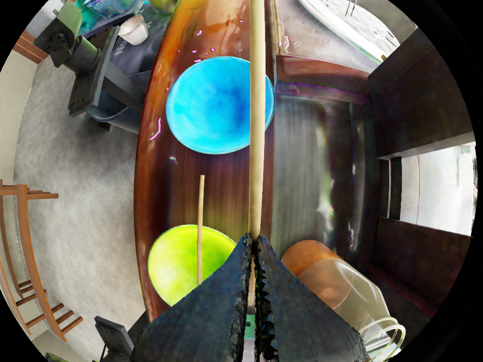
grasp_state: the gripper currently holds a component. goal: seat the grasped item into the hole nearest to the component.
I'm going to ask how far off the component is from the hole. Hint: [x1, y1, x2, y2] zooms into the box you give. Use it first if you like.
[190, 262, 290, 362]
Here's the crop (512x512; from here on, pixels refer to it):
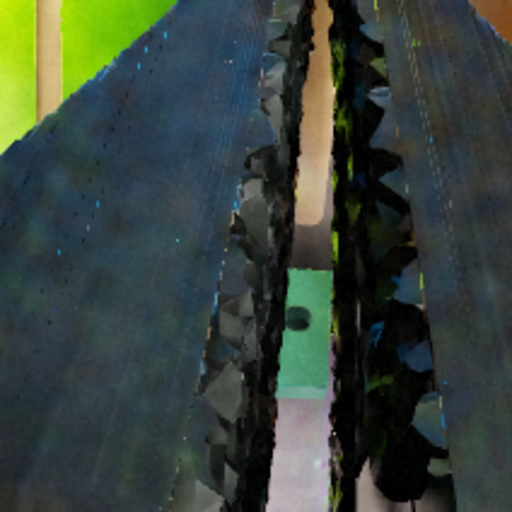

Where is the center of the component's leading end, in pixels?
(307, 211)

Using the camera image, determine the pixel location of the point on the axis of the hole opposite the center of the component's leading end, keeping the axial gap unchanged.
(312, 198)

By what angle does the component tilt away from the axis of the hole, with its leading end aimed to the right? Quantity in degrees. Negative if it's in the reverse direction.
1

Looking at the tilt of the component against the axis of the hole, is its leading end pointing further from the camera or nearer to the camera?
further

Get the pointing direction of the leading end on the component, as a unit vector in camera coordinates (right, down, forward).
[0.02, 0.83, 0.56]

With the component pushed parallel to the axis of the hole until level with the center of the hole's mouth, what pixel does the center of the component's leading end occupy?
(293, 327)

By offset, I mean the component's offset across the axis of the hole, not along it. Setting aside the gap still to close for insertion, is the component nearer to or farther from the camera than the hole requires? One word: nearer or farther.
nearer

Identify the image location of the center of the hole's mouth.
(297, 318)

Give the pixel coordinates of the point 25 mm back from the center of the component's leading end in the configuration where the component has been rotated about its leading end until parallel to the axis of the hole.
(313, 154)

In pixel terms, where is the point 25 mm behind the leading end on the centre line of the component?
(309, 170)
